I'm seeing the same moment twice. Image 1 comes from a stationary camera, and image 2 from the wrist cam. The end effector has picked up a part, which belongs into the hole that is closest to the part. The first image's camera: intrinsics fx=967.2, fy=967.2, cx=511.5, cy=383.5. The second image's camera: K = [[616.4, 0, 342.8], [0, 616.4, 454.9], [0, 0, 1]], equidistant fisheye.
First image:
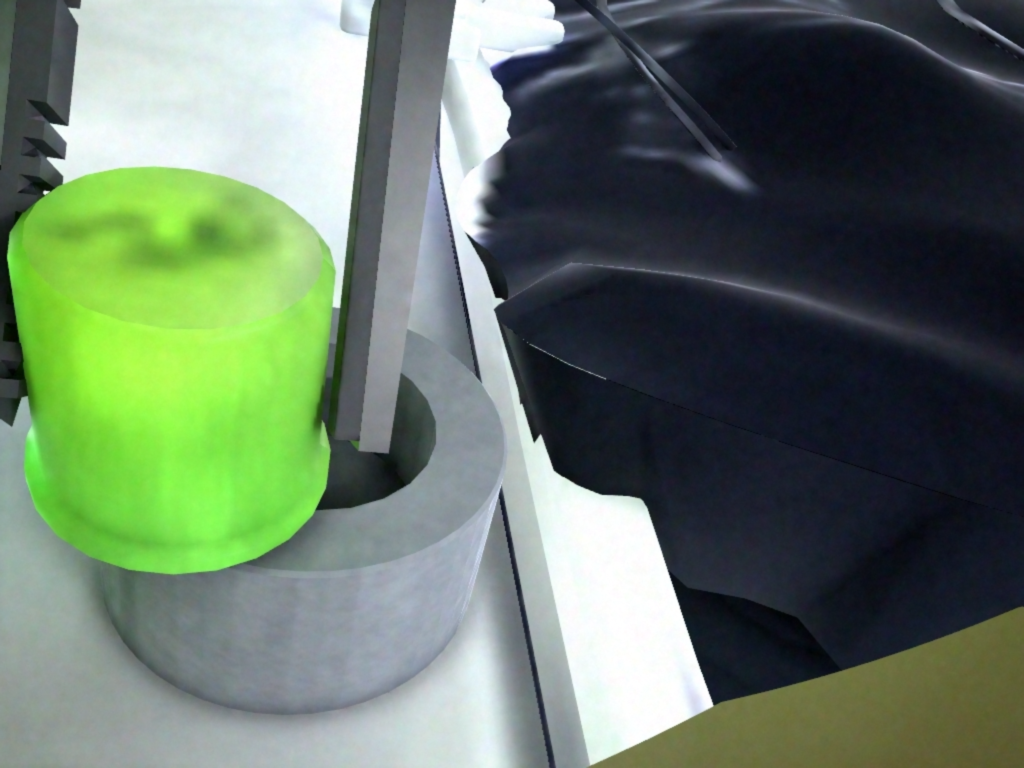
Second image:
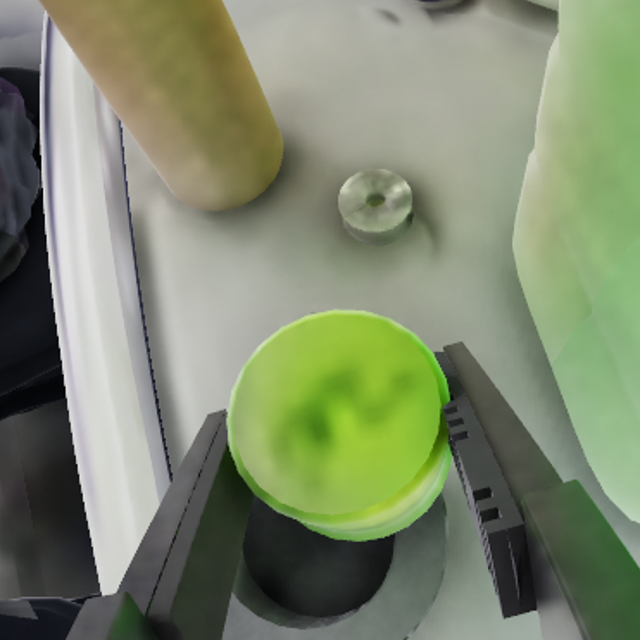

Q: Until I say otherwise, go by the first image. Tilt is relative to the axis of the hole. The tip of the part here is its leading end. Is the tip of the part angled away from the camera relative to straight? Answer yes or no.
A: yes
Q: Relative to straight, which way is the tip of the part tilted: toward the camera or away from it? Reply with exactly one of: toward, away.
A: away
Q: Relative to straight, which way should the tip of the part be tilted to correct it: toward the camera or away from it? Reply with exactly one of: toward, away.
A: toward
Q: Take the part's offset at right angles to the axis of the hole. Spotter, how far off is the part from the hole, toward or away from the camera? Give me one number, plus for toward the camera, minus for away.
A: +13.7 mm
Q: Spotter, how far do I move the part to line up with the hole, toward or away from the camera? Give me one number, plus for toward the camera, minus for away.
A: -13.7 mm
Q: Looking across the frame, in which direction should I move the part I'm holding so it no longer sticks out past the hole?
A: To the right.
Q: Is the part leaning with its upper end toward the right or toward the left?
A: Its upper end is leaning toward the right.
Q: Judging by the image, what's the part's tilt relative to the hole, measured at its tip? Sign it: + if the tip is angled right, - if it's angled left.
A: -2°
